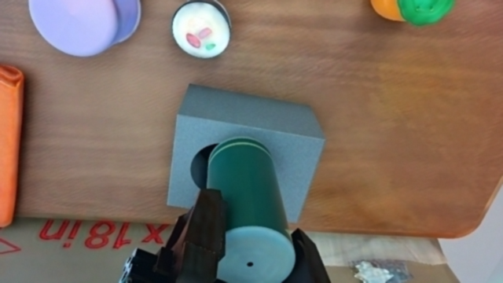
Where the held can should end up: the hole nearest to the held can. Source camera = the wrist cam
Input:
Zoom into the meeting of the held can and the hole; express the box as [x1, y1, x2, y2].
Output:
[130, 33, 380, 283]
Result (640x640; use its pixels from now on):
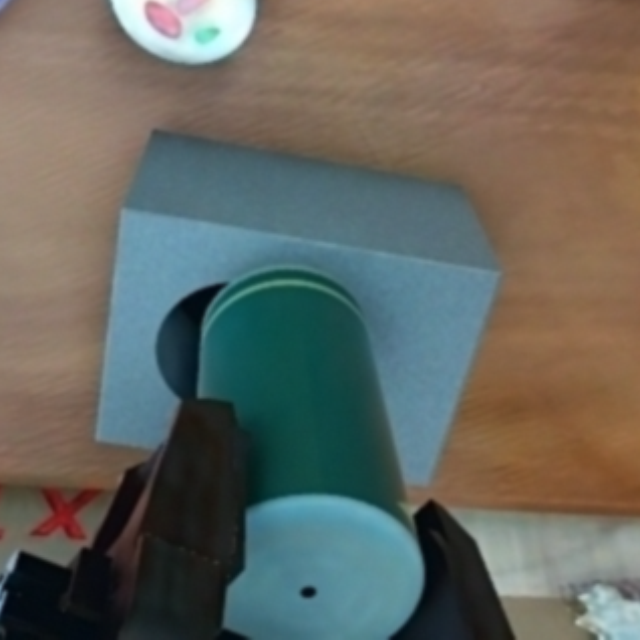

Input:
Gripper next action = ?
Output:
Tilt the held can's back end 2° to the left, pivoting on its leading end. Shift the held can 11.2 mm to the left and 7.2 mm away from the viewer. Then guide it straight in.

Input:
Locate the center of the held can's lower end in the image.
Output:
[284, 335]

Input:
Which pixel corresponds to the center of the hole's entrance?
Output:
[238, 354]

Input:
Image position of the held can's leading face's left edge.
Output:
[201, 334]

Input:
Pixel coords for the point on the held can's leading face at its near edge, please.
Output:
[288, 263]

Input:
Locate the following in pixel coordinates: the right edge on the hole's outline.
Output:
[319, 356]

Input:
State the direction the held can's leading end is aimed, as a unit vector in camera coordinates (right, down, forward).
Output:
[-0.07, -0.49, 0.87]

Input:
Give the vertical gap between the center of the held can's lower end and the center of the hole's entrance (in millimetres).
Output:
2.2

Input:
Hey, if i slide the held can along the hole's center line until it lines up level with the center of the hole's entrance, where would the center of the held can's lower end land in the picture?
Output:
[284, 330]

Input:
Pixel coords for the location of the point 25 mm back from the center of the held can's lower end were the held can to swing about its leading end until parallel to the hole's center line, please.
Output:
[285, 396]
